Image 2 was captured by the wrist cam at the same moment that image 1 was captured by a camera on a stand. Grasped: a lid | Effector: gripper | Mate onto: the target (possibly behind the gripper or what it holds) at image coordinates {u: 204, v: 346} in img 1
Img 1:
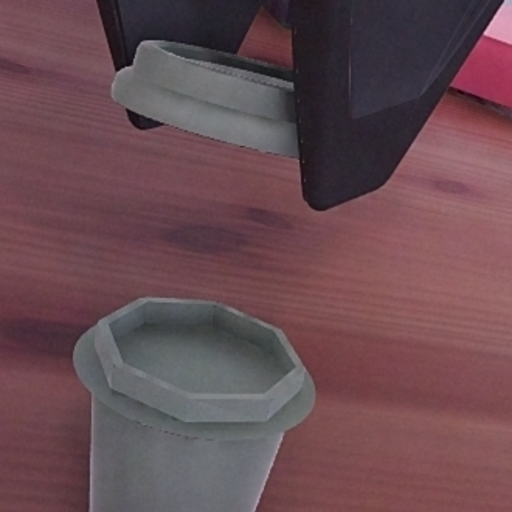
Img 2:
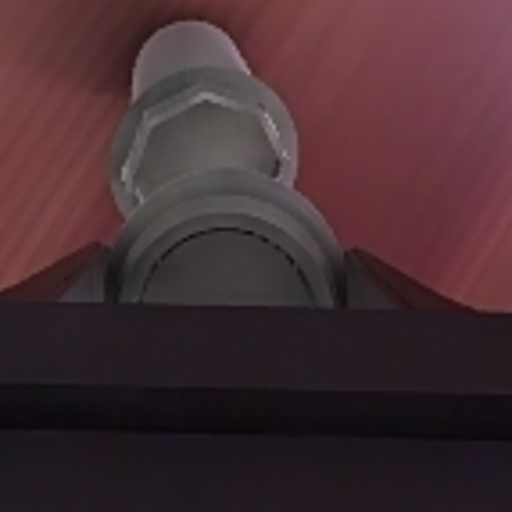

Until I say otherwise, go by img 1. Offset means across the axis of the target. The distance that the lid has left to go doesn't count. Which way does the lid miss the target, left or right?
right
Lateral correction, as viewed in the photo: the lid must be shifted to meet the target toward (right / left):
Left
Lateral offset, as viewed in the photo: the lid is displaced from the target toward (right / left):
Right
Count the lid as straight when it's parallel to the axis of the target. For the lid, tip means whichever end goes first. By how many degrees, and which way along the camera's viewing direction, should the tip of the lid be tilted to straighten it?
9° away from the camera
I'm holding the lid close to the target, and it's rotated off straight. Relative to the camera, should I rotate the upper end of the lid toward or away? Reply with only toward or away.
toward
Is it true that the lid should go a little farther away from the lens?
No
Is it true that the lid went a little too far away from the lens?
Yes
